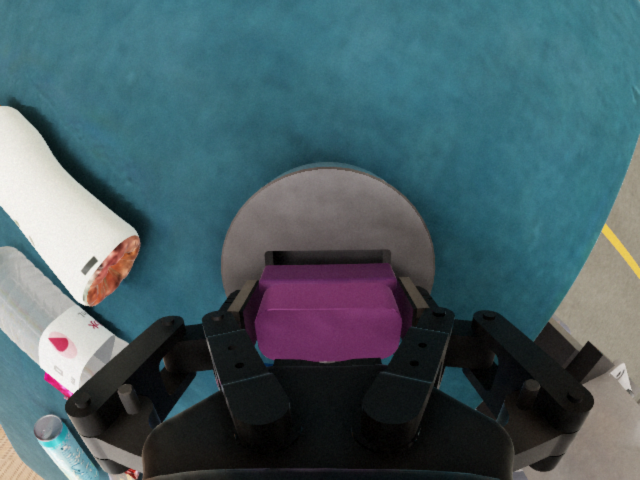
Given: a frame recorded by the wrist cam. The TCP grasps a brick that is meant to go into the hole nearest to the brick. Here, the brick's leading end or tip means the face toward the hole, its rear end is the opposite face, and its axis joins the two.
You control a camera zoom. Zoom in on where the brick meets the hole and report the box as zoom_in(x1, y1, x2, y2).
zoom_in(200, 180, 400, 380)
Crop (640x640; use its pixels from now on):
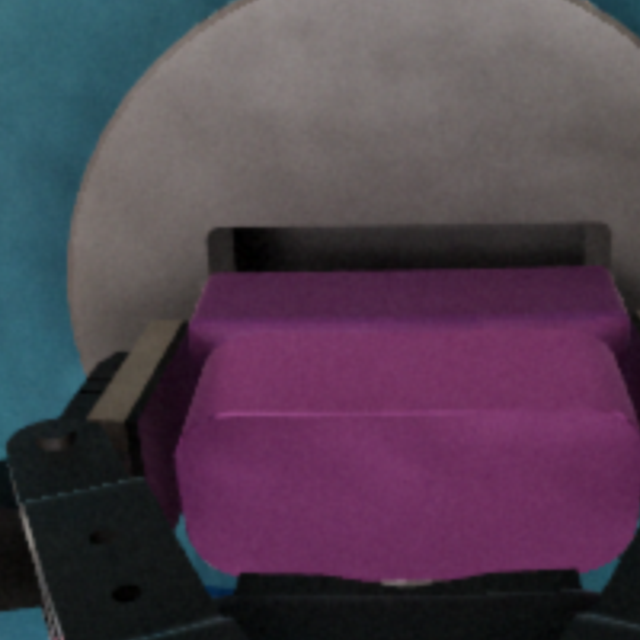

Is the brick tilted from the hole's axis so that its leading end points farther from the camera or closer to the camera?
closer

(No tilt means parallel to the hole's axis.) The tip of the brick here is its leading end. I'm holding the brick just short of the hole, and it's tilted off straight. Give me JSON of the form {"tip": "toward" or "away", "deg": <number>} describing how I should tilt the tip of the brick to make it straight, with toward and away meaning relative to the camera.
{"tip": "away", "deg": 3}

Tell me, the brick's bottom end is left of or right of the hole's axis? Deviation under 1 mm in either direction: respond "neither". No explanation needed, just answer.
neither

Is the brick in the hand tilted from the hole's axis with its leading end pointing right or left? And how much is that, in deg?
0°

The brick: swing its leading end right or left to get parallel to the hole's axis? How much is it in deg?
0°

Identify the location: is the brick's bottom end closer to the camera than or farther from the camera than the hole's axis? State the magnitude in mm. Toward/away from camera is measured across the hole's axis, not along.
farther, 5.9 mm

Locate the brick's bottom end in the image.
(409, 357)

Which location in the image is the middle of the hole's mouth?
(410, 318)

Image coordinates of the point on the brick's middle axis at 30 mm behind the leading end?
(410, 465)

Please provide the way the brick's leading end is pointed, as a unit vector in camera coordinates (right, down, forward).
[0.02, -0.36, 0.93]

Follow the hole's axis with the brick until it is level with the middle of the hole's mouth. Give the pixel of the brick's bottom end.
(409, 350)
